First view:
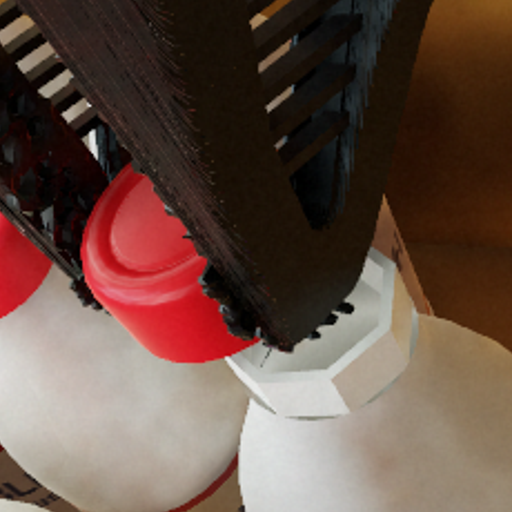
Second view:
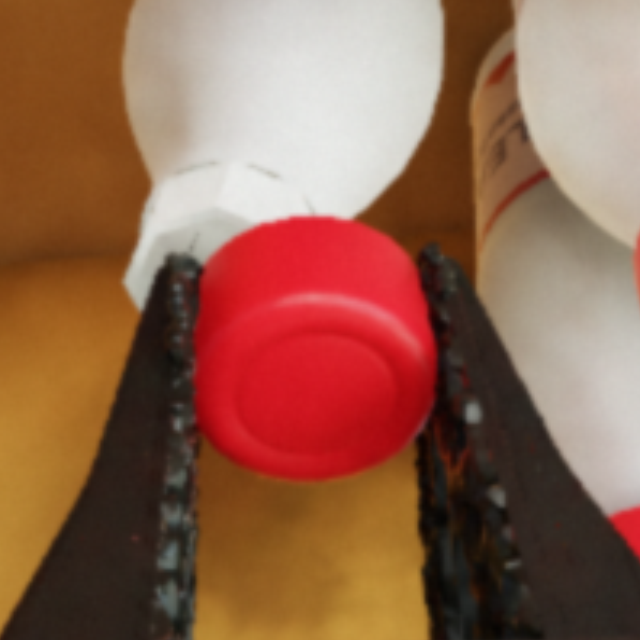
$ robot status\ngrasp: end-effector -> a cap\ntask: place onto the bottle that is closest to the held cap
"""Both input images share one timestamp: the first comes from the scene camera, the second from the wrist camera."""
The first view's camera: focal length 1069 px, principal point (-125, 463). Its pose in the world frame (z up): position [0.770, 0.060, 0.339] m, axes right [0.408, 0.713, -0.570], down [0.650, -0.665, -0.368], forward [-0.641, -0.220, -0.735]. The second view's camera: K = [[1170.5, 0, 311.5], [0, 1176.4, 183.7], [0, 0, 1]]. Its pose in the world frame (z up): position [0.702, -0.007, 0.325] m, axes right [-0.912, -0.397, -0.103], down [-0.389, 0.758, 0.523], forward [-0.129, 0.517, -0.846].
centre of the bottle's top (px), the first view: (301, 305)
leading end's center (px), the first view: (221, 270)
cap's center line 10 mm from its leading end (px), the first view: (186, 229)
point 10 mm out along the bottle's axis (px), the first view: (278, 267)
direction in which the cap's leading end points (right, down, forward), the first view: [0.66, 0.43, 0.61]
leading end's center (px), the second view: (306, 315)
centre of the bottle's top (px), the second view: (219, 288)
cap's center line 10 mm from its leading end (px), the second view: (312, 371)
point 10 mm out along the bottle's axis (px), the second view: (204, 340)
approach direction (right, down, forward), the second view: [0.10, -0.52, 0.85]
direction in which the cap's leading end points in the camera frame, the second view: [-0.07, -0.54, 0.84]
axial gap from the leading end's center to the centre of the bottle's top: 3.1 mm
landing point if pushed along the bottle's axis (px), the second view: (309, 300)
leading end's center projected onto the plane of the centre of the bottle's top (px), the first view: (229, 281)
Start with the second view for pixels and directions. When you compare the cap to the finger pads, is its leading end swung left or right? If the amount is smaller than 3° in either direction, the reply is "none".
none
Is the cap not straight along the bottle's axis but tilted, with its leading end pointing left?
yes
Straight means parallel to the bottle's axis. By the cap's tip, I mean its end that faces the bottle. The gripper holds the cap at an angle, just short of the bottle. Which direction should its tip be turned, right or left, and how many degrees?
Right, 10 degrees
